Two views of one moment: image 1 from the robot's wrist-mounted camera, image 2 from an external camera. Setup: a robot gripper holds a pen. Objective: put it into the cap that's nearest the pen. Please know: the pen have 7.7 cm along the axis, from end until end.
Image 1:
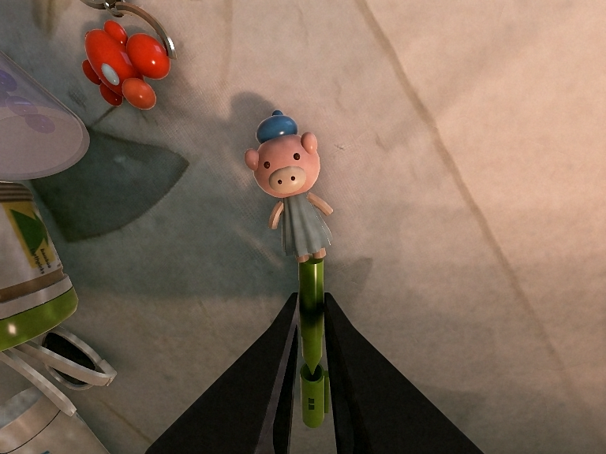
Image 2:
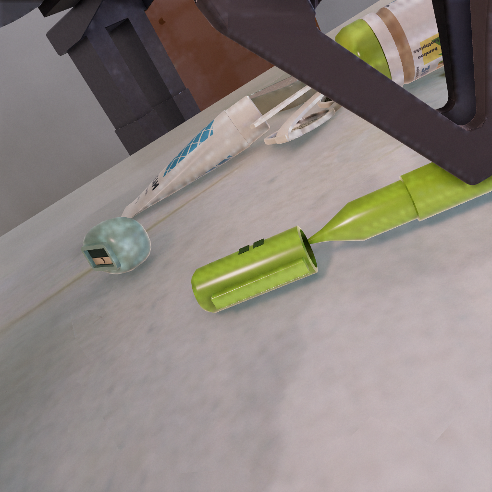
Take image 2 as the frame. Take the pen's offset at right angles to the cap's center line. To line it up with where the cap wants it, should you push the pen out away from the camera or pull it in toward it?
Push out
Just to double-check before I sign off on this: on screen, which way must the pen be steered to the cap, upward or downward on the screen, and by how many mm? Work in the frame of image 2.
Downward, 1.8 mm
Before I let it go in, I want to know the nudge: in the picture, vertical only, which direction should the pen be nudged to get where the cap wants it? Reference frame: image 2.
Down
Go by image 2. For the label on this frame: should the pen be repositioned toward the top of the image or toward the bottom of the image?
Bottom
